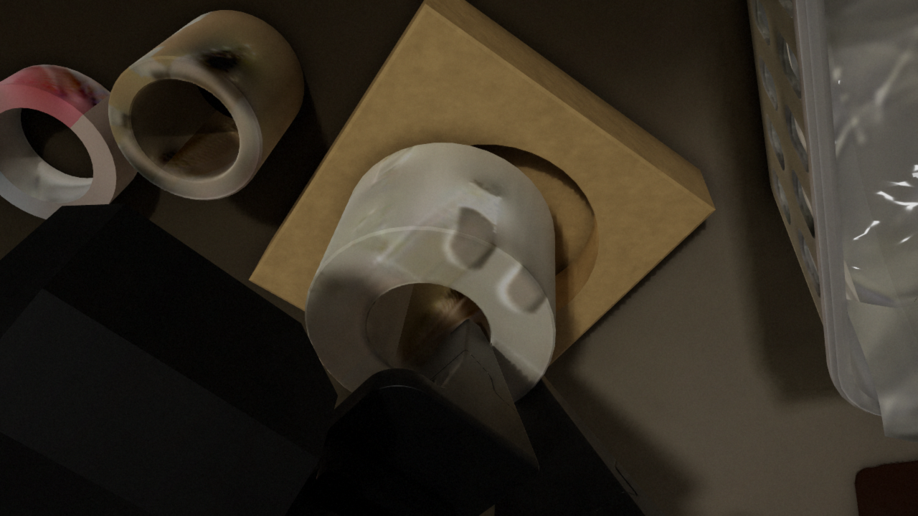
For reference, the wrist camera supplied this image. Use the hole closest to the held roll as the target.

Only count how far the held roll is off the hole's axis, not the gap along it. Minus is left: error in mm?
-11.5 mm

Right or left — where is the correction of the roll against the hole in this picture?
Right

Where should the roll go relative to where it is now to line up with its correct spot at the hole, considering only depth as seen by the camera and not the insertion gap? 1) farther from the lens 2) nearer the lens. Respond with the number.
1
